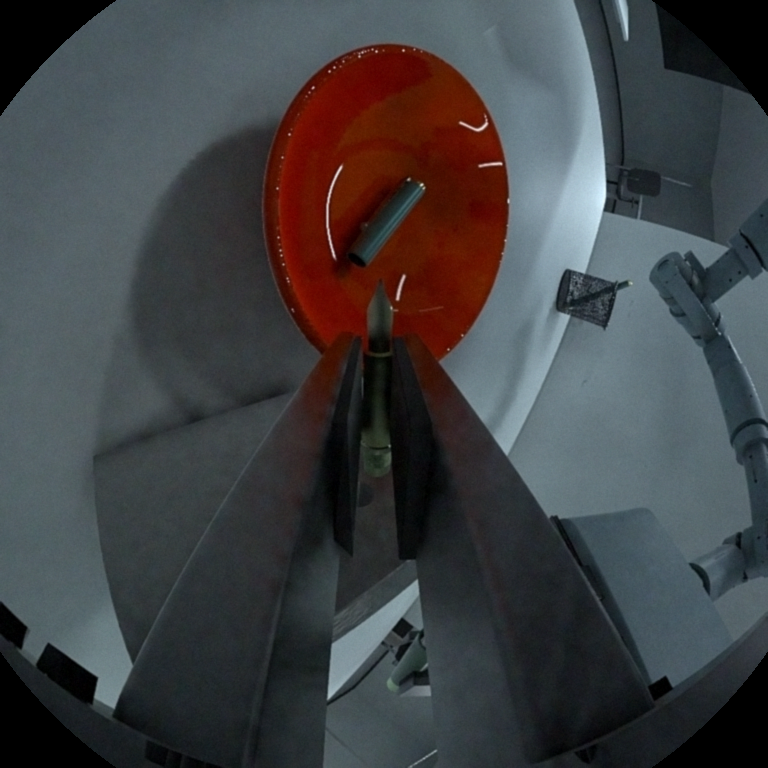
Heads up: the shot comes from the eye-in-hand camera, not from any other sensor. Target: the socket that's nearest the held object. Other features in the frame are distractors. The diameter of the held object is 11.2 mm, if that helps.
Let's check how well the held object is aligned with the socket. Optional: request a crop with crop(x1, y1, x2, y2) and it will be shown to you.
crop(270, 350, 450, 530)
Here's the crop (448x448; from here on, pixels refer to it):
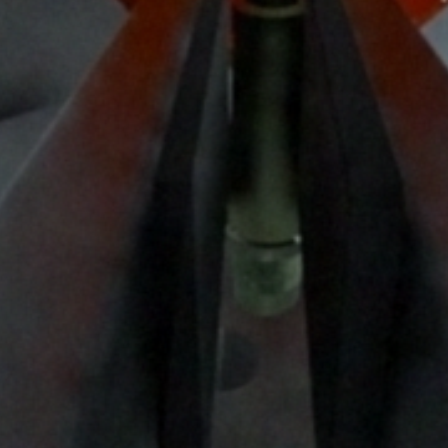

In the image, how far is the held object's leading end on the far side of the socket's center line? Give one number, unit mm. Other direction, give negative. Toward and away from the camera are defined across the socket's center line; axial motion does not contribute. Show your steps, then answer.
Leading end at (266, 296), socket at (216, 358)
Gap along the axis ≈ 7.7 mm
Pushed straight in, it lands at (261, 337)
Its miss has a component of 25.8 px away from the camera
Scale that way ≈ 5.18 px/mm
Offset = 25.8 / 5.18 = 5.0 mm
Answer: 5.0

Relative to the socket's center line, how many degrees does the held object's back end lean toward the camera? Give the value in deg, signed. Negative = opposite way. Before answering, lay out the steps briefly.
If it were straight, the held object would be seen about 48° from end-on
It's seen about 49° from end-on
Its back end leans 49 - 48 = 1° away from the camera, so its leading end points toward the camera
Answer: -1

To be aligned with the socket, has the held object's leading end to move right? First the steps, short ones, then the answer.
Leading end at (266, 296), socket at (216, 358)
Gap along the axis ≈ 7.7 mm
Pushed straight in, it lands at (261, 337)
Its miss has a component of 42.7 px right
Scale that way ≈ 7.37 px/mm
Offset = 42.7 / 7.37 = 5.8 mm
Answer: No

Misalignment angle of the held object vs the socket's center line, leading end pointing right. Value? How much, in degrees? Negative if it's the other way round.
4

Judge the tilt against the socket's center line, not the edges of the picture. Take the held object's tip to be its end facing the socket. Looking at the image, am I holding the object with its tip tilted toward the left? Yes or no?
No

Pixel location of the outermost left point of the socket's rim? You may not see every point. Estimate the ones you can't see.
(172, 354)

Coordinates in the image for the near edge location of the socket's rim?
(212, 391)

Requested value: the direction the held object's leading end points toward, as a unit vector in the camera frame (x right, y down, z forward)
[-0.03, 0.90, 0.44]

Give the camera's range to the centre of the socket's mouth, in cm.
10.9 cm

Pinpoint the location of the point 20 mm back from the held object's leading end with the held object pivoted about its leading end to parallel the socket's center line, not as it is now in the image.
(280, 171)

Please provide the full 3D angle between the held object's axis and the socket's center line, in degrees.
4
